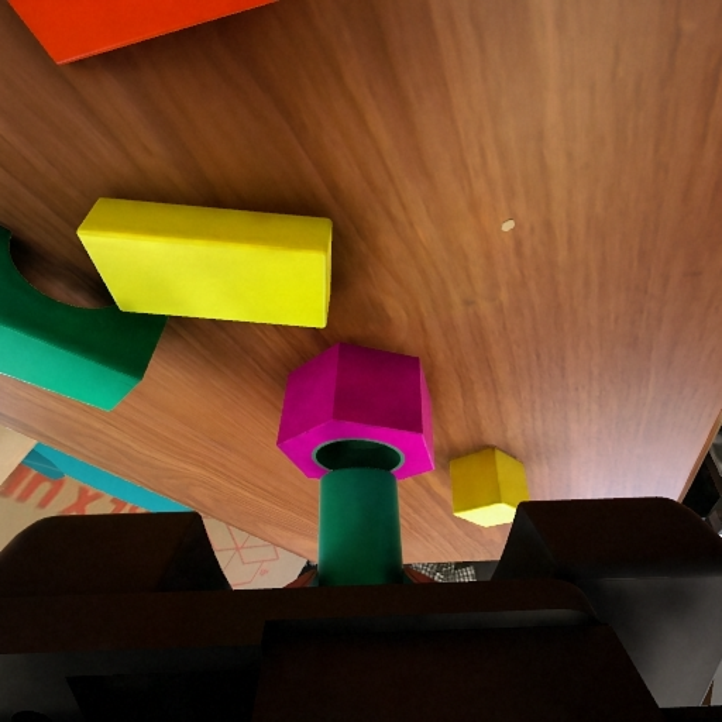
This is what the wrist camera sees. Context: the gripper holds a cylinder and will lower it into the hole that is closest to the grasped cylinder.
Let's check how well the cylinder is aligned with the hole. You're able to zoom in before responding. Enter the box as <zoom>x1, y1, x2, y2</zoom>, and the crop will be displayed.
<zoom>240, 380, 480, 620</zoom>
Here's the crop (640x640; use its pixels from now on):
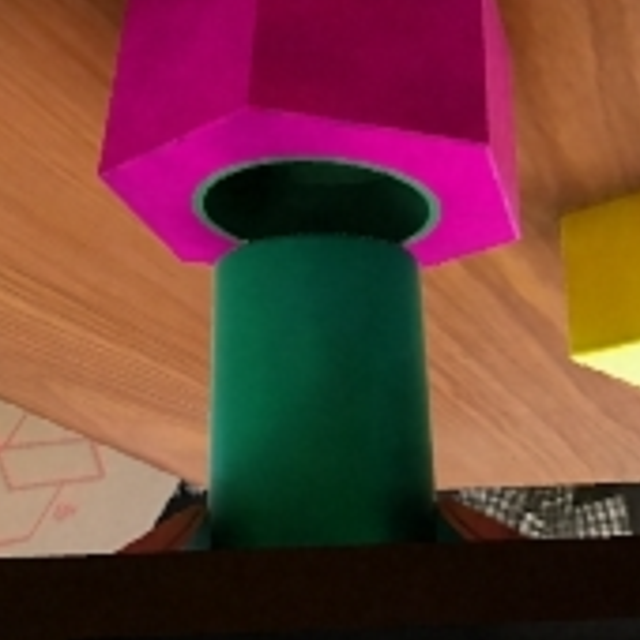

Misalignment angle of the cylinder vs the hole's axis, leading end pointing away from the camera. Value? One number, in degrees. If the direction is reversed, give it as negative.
-4

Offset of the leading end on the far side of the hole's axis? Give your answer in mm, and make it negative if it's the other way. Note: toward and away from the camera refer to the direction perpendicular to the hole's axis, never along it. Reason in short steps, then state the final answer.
Leading end at [317, 263], hole at [316, 211]
Gap along the axis ≈ 4.2 mm
Pushed straight in, it lands at [318, 235]
Its miss has a component of 24.6 px away from the camera
Scale that way ≈ 2.71 px/mm
Offset = 24.6 / 2.71 = 9.1 mm
Final answer: 9.1

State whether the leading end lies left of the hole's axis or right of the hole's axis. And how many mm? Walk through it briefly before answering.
Leading end at [317, 263], hole at [316, 211]
Gap along the axis ≈ 4.2 mm
Pushed straight in, it lands at [318, 235]
Its miss has a component of 3.5 px right
Scale that way ≈ 6.92 px/mm
Offset = 3.5 / 6.92 = 0.5 mm
Final answer: Right, 0.5 mm

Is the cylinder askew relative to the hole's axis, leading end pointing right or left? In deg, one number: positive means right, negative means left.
-4

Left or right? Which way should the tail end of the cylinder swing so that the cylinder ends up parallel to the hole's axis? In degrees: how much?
Left, 4°

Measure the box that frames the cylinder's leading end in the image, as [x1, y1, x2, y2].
[215, 231, 419, 290]

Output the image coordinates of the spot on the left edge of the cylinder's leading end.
[214, 264]

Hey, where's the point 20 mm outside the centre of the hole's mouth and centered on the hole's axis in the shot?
[308, 354]
